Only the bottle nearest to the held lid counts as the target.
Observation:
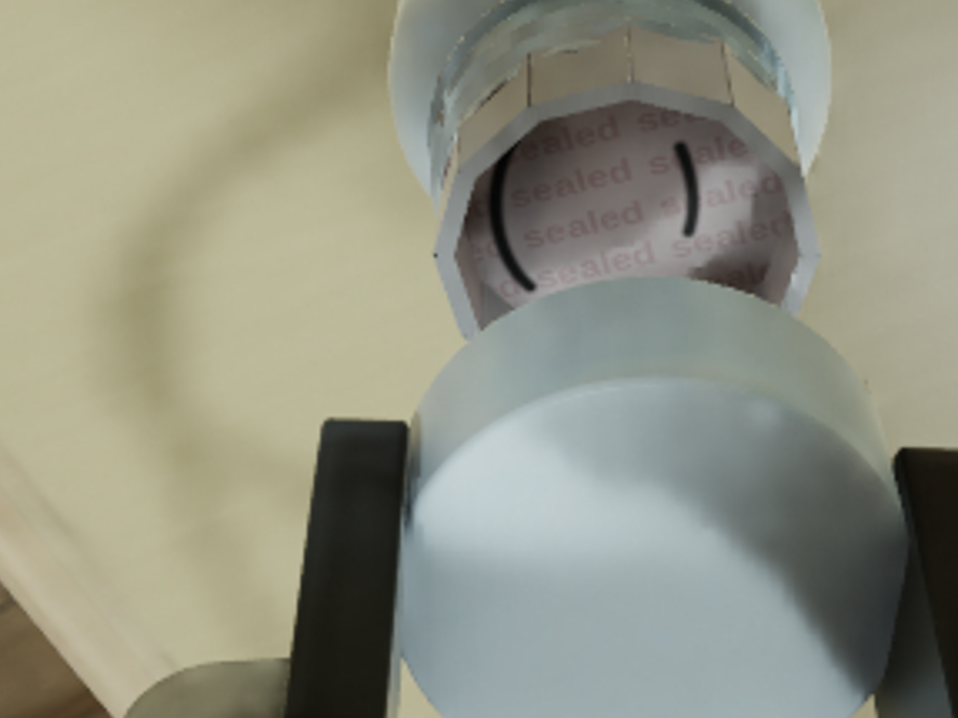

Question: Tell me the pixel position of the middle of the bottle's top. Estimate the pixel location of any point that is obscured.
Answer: (628, 255)
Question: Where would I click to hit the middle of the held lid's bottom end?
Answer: (644, 488)
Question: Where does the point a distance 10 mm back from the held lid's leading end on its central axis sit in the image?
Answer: (648, 555)
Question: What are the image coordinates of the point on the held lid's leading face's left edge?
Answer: (401, 504)
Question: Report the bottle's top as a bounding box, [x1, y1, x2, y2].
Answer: [434, 81, 821, 412]
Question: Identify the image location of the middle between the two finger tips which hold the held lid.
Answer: (647, 505)
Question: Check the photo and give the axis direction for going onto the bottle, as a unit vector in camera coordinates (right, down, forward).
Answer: [-0.02, -0.55, 0.83]
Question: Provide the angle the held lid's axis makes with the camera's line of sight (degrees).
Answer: 35°
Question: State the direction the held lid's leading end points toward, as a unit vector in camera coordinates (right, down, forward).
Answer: [-0.02, -0.50, 0.86]
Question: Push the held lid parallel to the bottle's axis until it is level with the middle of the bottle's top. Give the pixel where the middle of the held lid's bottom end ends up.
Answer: (633, 330)
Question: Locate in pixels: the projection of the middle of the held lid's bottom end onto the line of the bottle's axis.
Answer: (638, 409)
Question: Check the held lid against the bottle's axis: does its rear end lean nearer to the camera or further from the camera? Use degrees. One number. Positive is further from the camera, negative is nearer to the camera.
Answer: -3
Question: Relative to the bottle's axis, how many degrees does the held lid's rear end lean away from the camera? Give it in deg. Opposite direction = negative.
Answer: -3
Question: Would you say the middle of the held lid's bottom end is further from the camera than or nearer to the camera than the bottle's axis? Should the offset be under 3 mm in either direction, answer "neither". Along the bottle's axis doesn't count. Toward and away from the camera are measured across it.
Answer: Further
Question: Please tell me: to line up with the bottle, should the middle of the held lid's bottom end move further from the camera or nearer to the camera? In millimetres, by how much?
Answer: Nearer, 8.9 mm
